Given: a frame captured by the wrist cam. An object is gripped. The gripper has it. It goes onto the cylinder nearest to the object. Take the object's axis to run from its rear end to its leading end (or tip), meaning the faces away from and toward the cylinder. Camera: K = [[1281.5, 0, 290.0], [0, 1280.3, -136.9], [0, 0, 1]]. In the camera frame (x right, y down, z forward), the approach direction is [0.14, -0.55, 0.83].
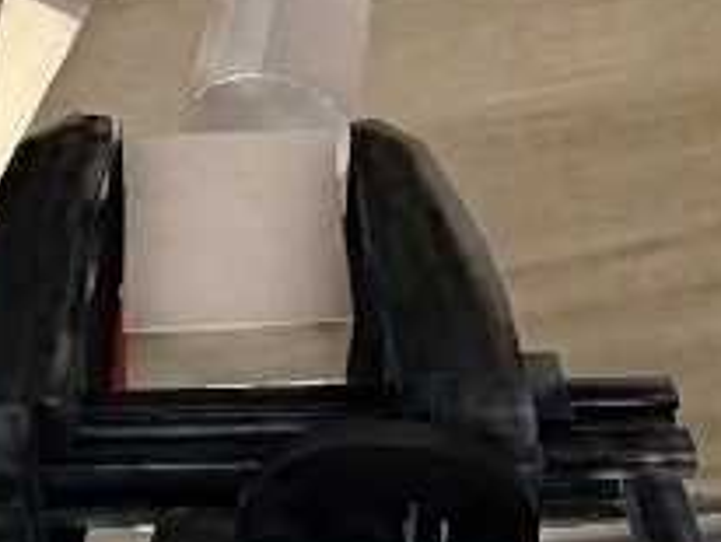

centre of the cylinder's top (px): [266, 142]
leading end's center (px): [225, 249]
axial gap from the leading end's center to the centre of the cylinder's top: 0.023 m
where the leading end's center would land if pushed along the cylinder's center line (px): [249, 140]
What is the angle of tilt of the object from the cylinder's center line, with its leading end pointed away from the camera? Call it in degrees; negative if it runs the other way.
-7.2
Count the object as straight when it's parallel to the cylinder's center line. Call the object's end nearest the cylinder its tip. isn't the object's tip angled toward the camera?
yes
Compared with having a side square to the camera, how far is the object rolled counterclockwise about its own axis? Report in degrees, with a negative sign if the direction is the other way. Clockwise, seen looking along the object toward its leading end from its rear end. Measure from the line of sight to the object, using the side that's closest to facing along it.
-2.7
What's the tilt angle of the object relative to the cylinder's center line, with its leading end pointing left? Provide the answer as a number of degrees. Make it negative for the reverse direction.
13.7
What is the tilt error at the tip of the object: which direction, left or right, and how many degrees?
Left, 13.7°
